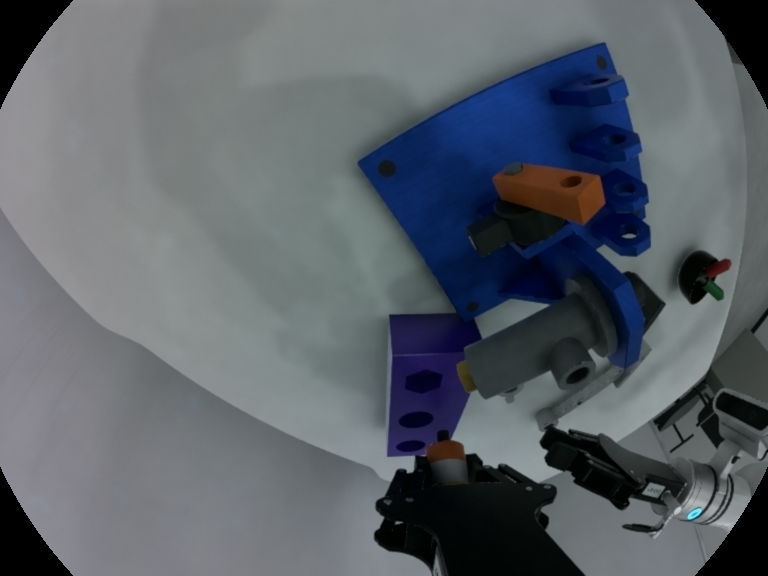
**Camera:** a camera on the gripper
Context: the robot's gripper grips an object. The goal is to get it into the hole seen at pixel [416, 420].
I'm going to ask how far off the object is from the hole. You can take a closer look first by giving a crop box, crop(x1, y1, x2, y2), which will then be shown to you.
crop(380, 390, 520, 530)
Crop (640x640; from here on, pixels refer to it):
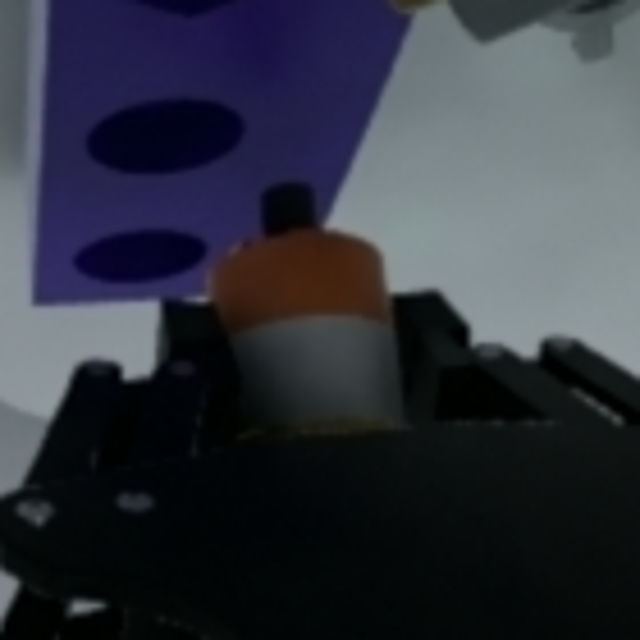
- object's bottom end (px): (287, 192)
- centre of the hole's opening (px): (165, 138)
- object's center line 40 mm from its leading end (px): (309, 424)
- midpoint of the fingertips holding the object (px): (294, 339)
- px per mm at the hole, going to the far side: 2.9
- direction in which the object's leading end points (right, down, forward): [0.03, -0.54, 0.84]
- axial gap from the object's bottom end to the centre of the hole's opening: 11.8 mm
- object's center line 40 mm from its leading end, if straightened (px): (326, 426)
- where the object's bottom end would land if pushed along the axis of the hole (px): (276, 130)
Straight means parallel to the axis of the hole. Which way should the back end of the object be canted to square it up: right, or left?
It should be canted right.
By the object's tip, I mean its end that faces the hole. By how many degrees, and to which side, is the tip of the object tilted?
3° to the right
